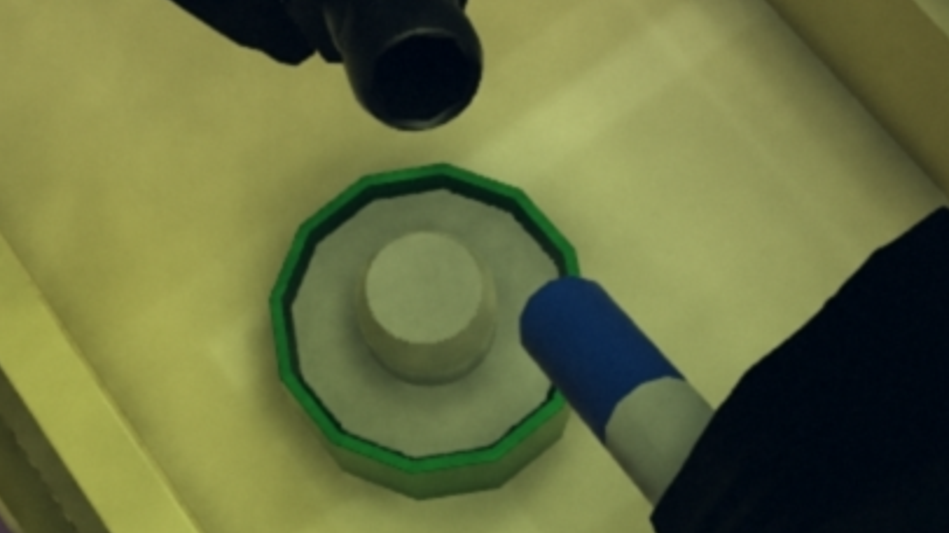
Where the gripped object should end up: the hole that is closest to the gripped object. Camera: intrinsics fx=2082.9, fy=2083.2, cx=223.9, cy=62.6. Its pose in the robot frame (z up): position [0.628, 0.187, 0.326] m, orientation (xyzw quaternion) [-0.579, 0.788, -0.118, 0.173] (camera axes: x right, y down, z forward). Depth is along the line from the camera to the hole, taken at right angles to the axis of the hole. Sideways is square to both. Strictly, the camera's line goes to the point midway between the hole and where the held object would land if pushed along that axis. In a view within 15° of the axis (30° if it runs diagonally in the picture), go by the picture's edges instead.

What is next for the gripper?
Tilt the gripped object's tail end 11.1° left, pivoting on its leading end. Shift the gripped object 2.8 mm left and 4.2 mm towards the camera. Then guide it straight in.

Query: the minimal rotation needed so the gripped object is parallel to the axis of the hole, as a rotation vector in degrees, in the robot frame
[-6, -2, -9]

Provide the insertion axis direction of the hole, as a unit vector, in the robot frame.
[0.84, 0.00, -0.54]

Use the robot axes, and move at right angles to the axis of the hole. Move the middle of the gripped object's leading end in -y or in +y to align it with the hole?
+y

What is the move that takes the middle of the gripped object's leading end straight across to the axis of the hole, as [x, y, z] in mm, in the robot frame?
[2.0, 3.4, 3.2]
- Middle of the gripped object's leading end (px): (558,313)
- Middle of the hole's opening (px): (422,81)
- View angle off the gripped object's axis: 43.2°
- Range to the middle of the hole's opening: 21.3 cm
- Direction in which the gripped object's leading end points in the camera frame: [-0.32, -0.43, 0.85]
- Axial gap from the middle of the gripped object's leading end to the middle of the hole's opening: 34.9 mm
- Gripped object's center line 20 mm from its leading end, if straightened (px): (630,468)
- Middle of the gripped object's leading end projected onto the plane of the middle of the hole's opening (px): (460,100)
